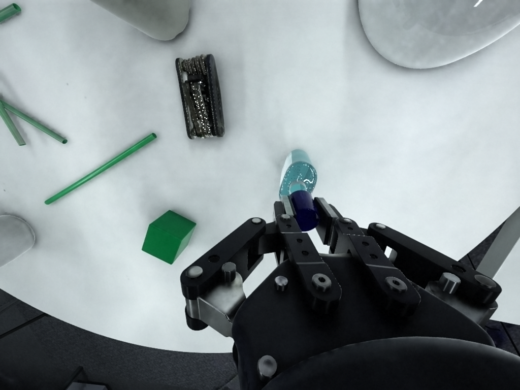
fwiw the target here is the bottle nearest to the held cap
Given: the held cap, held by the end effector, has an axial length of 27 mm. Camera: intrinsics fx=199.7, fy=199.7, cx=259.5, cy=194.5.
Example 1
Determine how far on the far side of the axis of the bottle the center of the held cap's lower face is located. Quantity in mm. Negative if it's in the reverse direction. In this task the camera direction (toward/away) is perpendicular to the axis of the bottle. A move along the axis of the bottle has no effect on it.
6
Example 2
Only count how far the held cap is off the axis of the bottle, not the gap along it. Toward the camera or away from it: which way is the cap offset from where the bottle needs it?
Away
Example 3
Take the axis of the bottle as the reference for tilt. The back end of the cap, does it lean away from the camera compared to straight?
Yes
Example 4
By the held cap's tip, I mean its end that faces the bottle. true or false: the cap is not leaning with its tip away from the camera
true
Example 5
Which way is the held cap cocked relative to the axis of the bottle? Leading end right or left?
left
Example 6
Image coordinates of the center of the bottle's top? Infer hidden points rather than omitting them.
(297, 188)
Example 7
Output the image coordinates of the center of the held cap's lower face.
(300, 200)
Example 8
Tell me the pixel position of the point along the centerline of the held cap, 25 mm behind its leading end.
(304, 219)
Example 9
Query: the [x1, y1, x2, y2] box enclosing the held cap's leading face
[287, 189, 312, 210]
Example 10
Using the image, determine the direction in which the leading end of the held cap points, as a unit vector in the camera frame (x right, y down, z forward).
[0.04, -0.55, 0.83]
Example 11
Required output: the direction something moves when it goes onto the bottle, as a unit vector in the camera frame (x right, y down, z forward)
[0.14, -0.34, 0.93]
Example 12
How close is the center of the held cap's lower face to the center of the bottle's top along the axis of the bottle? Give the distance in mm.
Can't tell exactly at this size: roughly 1 to 21 mm. A closer look would help.
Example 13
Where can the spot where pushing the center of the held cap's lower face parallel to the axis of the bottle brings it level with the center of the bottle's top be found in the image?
(299, 194)
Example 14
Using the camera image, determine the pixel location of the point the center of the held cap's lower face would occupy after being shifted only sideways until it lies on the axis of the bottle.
(298, 193)
